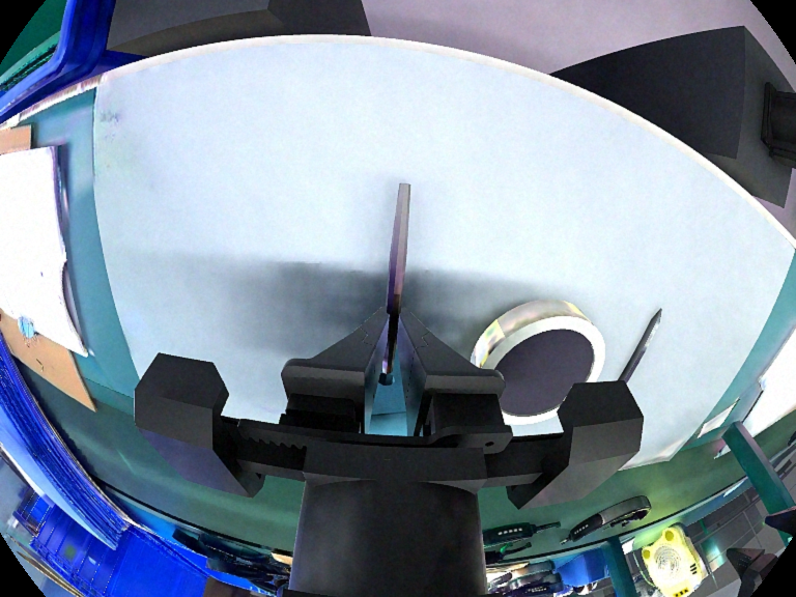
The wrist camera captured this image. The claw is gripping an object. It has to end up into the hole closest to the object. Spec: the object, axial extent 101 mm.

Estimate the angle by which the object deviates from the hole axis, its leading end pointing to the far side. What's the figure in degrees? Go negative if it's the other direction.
-1

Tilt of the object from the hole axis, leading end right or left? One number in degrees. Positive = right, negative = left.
+4

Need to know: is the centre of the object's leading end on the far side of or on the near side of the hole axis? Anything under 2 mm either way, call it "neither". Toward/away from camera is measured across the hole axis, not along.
neither
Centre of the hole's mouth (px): (385, 379)
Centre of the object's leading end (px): (387, 370)
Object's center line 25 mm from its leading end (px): (390, 333)
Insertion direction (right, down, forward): [-0.15, 0.87, 0.46]
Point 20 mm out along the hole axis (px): (390, 352)
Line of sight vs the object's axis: 51°

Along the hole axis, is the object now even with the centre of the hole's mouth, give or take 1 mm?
No
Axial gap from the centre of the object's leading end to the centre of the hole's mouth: 6.8 mm
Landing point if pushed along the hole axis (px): (385, 379)
